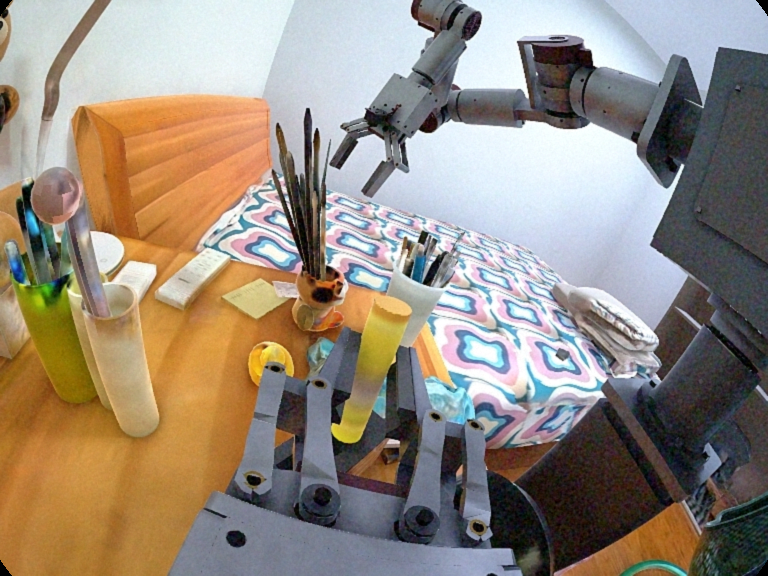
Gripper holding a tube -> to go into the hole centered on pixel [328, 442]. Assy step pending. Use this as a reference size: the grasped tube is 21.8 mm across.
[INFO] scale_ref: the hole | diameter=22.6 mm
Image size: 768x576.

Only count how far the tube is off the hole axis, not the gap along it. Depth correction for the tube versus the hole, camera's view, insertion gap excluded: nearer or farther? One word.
nearer

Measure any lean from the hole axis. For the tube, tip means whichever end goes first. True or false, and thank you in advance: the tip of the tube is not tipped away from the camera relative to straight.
True

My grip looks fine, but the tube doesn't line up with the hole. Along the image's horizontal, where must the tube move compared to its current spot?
To the left of it.

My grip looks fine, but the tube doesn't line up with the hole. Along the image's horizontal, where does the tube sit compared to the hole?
To the right of it.

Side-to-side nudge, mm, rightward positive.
-8.4 mm
